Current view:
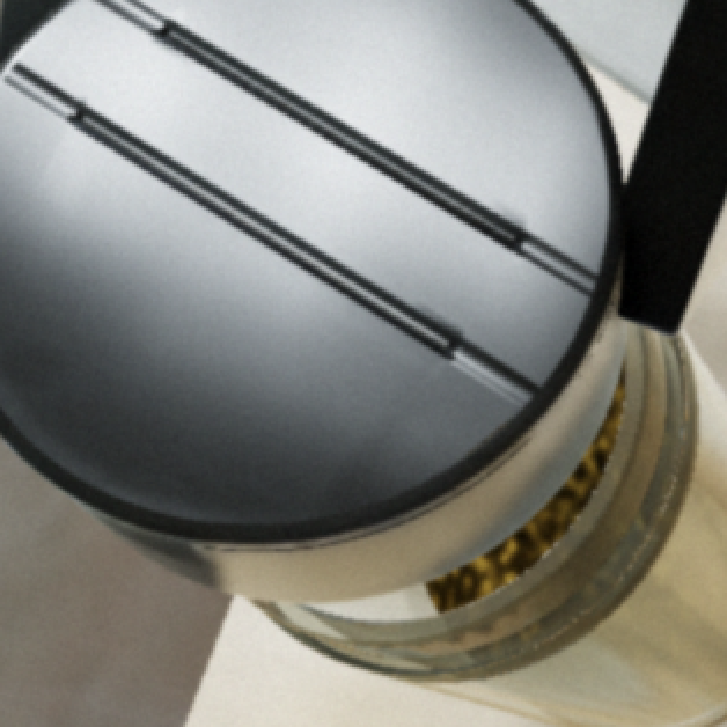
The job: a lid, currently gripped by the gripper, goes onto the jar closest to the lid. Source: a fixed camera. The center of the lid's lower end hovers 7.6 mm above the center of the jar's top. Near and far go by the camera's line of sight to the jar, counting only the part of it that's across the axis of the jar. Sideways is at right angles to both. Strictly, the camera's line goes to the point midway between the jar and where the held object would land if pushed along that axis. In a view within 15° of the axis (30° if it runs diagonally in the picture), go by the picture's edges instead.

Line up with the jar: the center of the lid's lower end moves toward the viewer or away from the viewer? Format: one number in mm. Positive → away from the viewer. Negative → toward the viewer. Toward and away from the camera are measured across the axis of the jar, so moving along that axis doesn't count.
-5.4
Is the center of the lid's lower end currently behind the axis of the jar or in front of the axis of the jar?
behind
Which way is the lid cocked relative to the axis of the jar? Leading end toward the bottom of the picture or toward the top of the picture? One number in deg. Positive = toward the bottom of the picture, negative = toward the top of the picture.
10.1
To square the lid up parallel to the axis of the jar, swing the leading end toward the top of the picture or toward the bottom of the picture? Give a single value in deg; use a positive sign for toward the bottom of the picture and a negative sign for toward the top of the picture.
-10.1
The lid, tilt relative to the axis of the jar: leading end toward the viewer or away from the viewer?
away
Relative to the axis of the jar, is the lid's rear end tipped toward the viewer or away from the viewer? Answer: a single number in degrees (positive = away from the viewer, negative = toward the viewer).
-10.4
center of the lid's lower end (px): [331, 309]
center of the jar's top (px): [399, 388]
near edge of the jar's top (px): [589, 539]
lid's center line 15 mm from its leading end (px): [293, 231]
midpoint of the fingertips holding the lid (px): [372, 201]
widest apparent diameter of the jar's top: 514 px
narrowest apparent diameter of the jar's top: 449 px
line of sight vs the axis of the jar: 29.1°
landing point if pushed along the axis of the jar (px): [368, 339]
